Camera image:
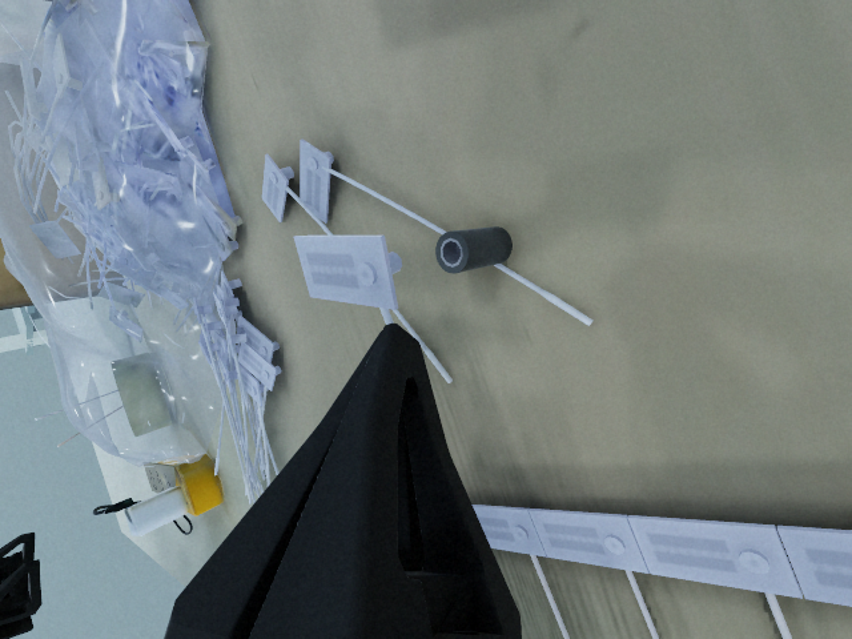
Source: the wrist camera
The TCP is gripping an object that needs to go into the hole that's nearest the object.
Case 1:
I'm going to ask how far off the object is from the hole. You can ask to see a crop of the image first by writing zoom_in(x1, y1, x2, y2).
zoom_in(330, 170, 490, 330)
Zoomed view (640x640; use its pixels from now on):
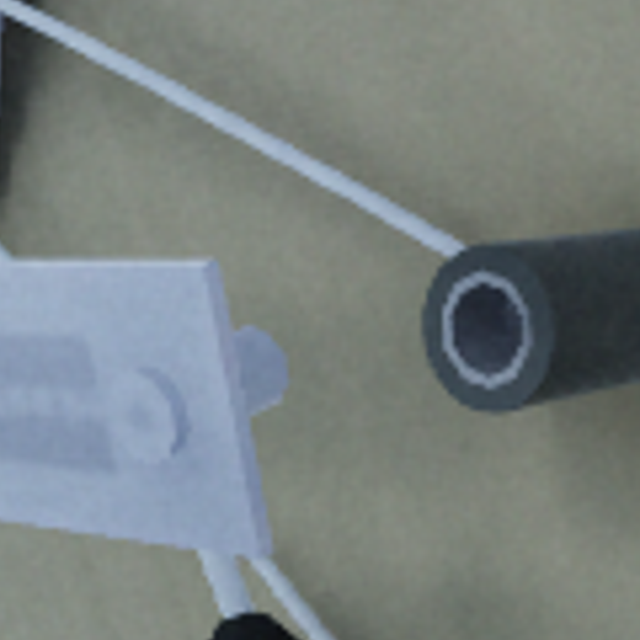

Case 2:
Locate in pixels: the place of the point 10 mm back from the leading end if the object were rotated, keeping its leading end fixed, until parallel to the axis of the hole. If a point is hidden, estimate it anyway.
(151, 384)

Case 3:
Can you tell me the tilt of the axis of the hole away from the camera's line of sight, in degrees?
39

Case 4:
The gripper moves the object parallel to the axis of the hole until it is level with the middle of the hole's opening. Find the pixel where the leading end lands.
(487, 329)

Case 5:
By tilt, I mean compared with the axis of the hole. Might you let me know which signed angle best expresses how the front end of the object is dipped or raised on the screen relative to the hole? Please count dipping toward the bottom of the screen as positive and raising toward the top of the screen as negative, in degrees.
-10°

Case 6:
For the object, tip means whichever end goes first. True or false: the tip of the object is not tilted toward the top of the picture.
False

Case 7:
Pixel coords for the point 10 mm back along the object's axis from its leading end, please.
(160, 408)

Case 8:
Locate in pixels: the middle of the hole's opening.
(485, 330)

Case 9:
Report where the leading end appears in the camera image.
(256, 366)

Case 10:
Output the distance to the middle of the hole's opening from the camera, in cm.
14.1 cm

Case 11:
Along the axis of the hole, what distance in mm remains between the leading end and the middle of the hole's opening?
27.1 mm

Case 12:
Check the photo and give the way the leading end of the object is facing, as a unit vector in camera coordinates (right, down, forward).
[0.61, -0.39, 0.69]
